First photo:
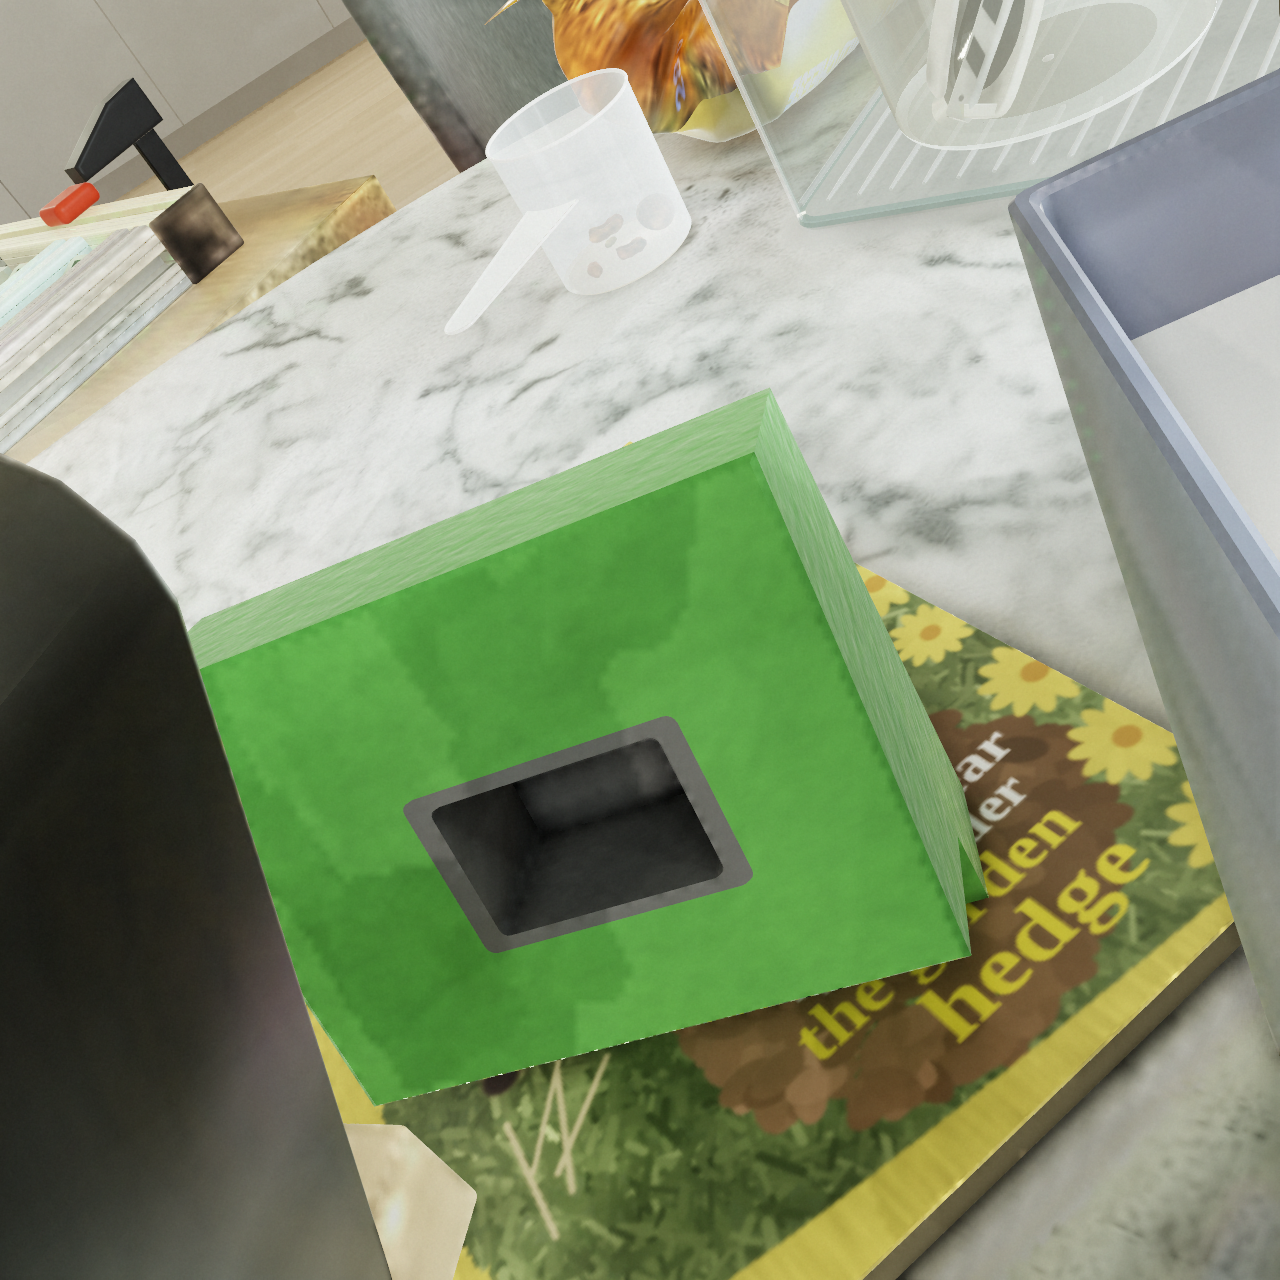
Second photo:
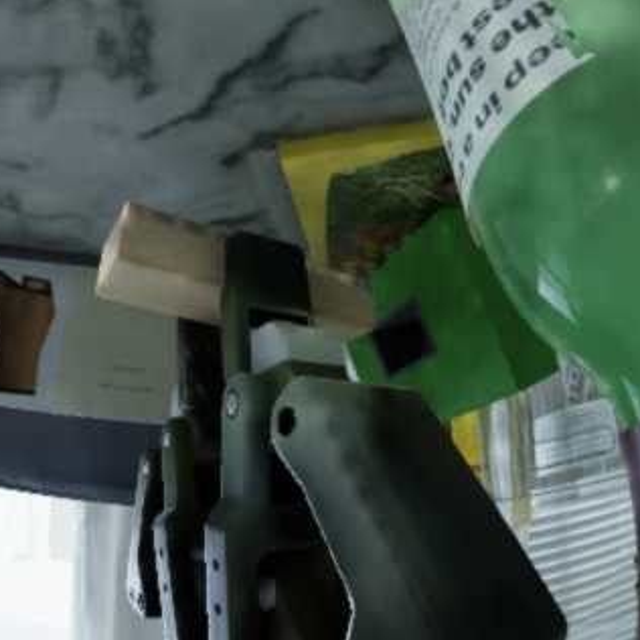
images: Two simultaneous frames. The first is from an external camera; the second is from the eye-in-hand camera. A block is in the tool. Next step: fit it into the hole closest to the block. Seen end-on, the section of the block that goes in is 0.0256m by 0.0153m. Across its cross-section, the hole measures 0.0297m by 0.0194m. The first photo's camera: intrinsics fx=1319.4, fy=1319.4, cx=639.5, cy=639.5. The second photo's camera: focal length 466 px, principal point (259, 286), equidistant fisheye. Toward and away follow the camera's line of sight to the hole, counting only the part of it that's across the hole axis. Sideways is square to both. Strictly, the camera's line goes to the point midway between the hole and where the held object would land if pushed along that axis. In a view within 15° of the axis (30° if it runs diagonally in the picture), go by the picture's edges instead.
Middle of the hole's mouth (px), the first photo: (576, 842)
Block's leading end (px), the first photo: (338, 1154)
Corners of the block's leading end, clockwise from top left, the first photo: (196, 1116), (407, 1121), (481, 1192), (279, 1181)
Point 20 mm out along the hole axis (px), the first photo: (538, 953)
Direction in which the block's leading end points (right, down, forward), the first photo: [0.20, -0.72, 0.67]
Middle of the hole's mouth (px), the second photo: (399, 340)
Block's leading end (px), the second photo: (348, 317)
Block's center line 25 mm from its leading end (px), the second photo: (280, 300)
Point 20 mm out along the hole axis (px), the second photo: (358, 351)
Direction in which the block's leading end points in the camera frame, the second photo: [0.87, 0.23, 0.44]
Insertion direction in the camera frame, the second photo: [0.90, -0.13, 0.41]
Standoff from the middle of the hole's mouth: 34.6 mm
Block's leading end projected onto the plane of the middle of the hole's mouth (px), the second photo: (426, 300)
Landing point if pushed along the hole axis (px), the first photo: (439, 934)

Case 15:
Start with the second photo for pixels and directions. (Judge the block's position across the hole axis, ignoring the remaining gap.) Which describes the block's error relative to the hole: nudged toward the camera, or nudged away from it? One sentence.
It's nudged toward the camera.

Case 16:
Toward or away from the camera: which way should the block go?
Away from the camera

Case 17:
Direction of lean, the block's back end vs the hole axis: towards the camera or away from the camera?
Towards

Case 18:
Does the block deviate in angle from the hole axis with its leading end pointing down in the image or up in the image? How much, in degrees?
20° down

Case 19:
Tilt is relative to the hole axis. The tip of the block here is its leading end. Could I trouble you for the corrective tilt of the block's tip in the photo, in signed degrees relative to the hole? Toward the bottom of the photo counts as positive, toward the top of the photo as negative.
-20°

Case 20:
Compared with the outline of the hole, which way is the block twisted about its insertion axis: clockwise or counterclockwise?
It's twisted clockwise.

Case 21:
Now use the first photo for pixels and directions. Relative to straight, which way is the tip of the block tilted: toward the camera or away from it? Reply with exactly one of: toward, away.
toward

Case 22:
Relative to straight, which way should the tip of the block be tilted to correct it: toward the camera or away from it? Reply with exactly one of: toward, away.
away
